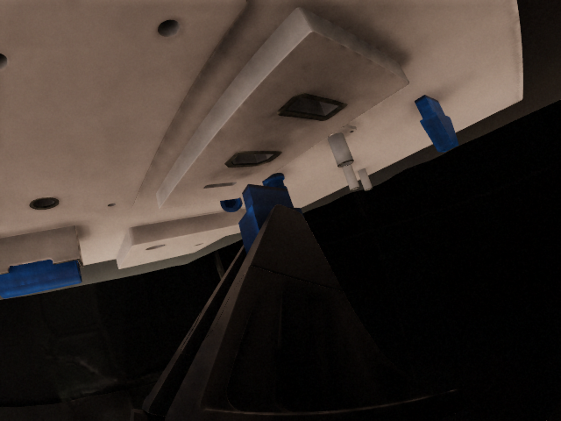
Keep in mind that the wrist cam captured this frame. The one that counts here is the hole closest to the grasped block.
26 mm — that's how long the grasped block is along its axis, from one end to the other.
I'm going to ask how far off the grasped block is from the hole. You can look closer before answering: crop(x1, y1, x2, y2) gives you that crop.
crop(200, 130, 310, 240)
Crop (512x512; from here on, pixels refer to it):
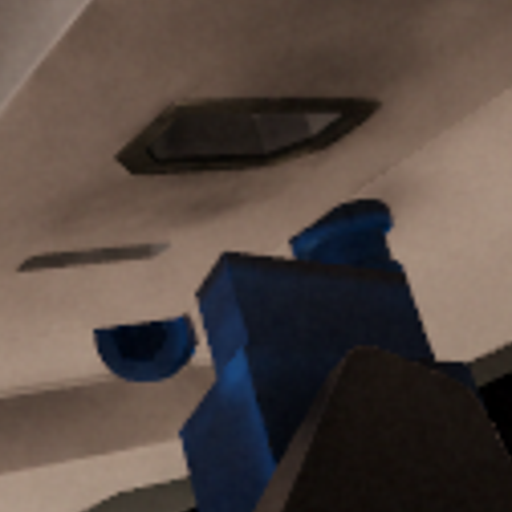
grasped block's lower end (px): (293, 294)
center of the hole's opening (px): (242, 138)
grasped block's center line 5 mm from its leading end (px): (308, 342)
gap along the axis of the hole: 14.5 mm
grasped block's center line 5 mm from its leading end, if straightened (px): (310, 350)
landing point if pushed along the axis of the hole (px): (245, 138)

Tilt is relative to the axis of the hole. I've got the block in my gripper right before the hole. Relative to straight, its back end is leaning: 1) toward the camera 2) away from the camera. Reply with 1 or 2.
1

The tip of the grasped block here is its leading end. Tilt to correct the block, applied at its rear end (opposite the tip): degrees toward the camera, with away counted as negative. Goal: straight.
-21°
